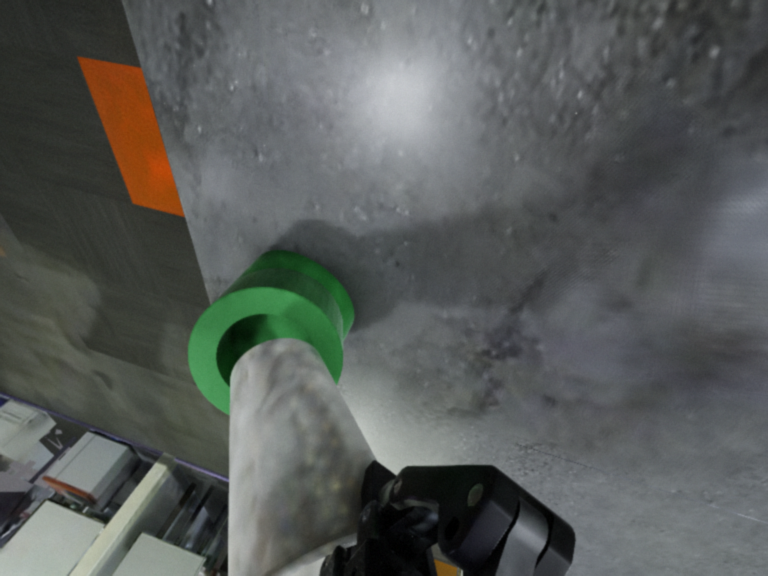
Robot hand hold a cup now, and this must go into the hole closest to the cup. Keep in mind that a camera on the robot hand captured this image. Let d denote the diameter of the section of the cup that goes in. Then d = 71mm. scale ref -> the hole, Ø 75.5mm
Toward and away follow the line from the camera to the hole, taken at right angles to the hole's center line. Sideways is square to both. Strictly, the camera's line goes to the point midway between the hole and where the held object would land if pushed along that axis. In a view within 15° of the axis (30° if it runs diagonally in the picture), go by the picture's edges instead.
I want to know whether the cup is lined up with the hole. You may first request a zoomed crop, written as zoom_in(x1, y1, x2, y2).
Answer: zoom_in(50, 206, 420, 576)
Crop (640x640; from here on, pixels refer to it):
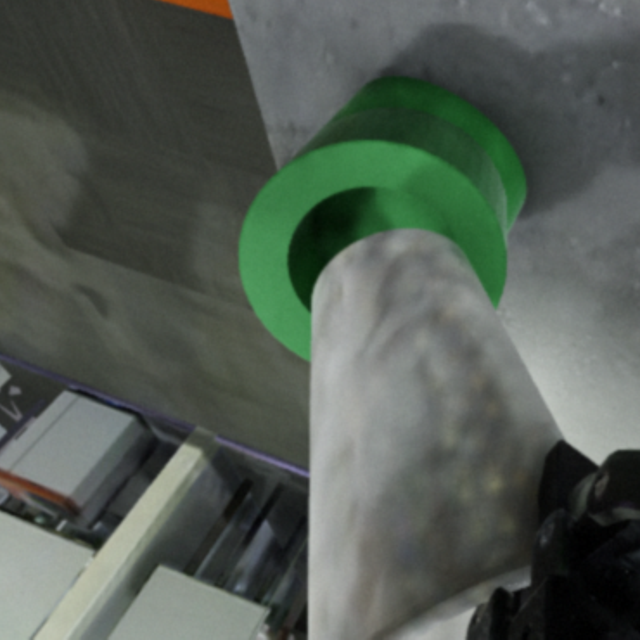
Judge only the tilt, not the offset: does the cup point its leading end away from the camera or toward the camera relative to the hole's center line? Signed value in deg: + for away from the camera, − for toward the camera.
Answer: -8
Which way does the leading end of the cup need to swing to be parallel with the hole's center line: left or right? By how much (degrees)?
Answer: 22° right
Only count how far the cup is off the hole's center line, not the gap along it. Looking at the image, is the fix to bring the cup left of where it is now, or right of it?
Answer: The fix is to bring it left.
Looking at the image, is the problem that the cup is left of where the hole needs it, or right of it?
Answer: It's right of it.
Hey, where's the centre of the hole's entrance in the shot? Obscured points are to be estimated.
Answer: (375, 265)
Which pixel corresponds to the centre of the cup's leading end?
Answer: (394, 287)
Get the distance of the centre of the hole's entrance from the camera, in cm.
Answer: 31.4 cm
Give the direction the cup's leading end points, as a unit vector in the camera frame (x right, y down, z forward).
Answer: [-0.39, -0.51, 0.77]
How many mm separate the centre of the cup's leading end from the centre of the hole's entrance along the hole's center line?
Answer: 17.8 mm
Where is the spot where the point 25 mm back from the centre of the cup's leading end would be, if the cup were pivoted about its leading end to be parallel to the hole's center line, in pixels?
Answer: (383, 319)
